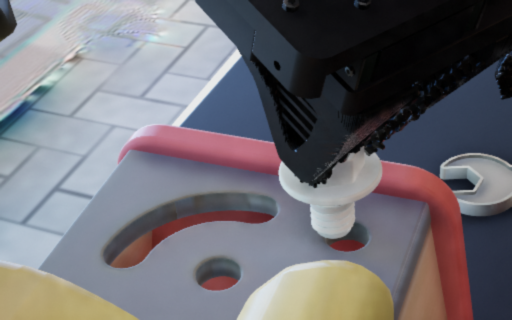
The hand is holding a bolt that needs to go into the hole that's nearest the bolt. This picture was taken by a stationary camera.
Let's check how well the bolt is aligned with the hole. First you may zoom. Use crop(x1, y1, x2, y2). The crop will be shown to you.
crop(280, 140, 400, 260)
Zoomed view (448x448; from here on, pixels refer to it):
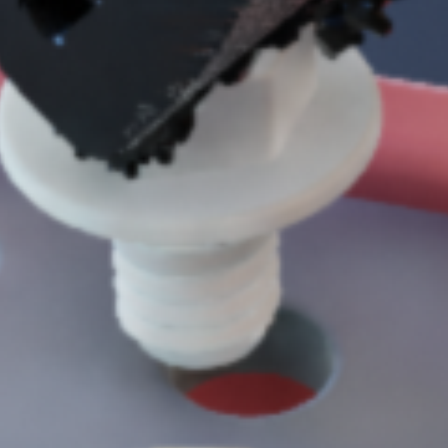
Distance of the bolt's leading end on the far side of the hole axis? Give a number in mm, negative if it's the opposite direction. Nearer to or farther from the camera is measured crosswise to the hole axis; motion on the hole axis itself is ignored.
1.0
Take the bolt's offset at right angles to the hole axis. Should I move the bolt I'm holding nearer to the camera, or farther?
I should move it nearer.
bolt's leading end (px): (200,321)
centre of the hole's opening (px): (250,356)
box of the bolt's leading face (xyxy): [127, 274, 274, 370]
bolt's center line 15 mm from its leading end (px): (193,195)
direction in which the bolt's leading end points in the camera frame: [0.09, 0.80, 0.59]
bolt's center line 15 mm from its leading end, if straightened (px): (194,197)
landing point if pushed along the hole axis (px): (201,351)
